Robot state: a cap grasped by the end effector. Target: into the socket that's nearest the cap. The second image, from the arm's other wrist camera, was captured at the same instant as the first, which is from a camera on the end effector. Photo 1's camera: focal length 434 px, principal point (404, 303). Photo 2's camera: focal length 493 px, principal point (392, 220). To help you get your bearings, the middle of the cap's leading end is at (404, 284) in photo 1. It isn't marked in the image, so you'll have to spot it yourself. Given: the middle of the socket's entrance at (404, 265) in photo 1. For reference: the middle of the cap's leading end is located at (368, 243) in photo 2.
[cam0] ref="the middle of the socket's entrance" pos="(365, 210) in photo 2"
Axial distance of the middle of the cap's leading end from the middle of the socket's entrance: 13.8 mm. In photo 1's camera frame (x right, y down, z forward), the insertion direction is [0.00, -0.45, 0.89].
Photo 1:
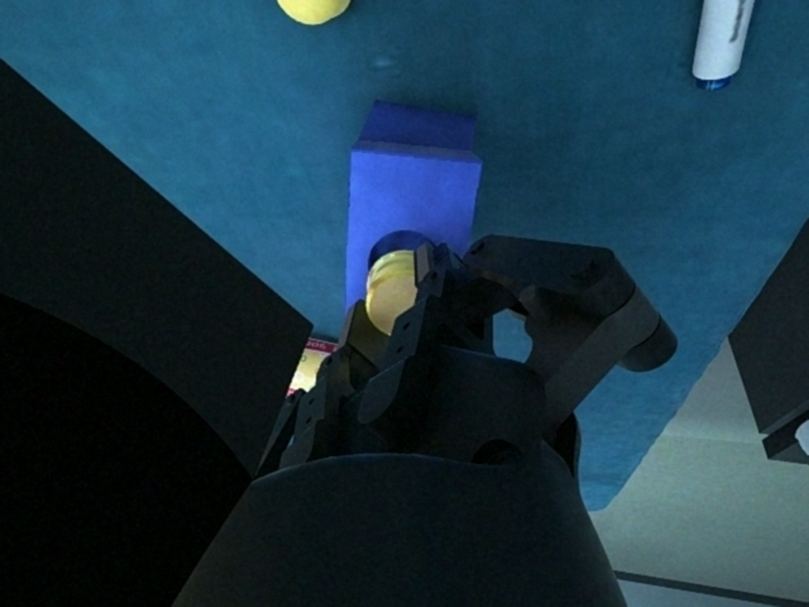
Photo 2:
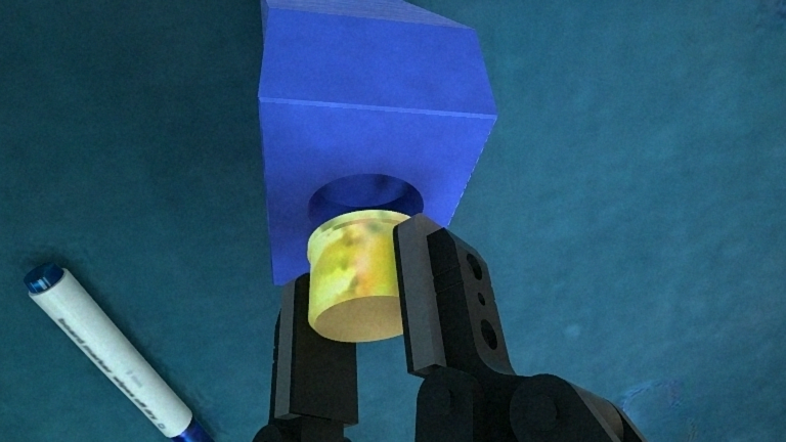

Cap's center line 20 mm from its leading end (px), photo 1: (403, 304)
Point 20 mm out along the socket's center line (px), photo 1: (404, 282)
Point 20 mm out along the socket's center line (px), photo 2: (368, 269)
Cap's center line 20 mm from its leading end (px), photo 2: (372, 310)
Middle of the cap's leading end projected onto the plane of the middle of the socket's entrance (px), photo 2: (366, 203)
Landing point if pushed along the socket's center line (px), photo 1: (404, 272)

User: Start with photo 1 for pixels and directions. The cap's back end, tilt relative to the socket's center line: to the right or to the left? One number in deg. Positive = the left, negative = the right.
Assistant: 1

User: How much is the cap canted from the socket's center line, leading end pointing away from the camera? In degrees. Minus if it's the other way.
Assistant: 0

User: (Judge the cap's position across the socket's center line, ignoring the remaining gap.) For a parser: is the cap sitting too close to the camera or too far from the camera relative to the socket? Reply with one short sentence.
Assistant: It is too far from the camera.

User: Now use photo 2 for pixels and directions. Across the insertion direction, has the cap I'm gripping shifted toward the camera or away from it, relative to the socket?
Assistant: It has shifted toward the camera.

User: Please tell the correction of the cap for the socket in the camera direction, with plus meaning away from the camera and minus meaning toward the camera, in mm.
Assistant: +3.7 mm
